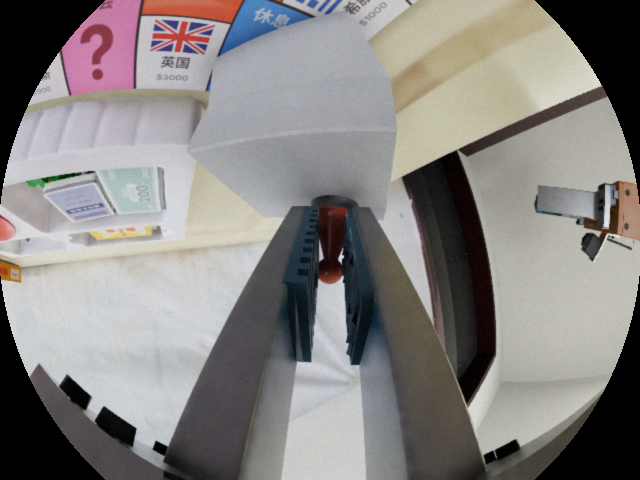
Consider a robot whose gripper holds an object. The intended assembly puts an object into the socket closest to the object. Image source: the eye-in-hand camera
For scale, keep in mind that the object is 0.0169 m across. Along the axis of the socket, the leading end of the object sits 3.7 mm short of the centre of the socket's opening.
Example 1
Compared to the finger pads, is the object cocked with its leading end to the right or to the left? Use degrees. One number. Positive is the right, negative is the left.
4
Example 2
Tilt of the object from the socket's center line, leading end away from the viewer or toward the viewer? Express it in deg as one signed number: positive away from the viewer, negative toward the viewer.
-6
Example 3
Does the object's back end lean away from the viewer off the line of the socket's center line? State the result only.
Yes
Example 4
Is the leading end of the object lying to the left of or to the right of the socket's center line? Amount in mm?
0.2 mm right
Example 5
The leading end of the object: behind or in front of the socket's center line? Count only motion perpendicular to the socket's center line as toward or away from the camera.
In front
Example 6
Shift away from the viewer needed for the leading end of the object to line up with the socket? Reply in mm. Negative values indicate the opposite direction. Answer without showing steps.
2.0
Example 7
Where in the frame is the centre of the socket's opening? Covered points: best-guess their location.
(334, 205)
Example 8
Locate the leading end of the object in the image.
(334, 212)
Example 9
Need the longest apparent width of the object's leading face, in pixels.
45
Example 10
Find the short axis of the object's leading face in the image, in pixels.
13
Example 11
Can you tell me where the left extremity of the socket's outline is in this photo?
(310, 203)
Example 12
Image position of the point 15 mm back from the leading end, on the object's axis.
(331, 252)
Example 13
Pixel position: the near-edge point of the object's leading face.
(335, 205)
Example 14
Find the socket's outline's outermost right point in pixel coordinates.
(358, 208)
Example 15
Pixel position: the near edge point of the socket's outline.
(335, 195)
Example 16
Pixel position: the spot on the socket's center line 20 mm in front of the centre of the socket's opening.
(330, 256)
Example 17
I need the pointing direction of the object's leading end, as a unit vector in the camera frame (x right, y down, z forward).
[0.10, -0.98, 0.15]
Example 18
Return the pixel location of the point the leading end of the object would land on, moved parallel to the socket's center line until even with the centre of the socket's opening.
(335, 203)
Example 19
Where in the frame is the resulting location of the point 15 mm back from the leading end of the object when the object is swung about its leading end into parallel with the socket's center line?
(331, 252)
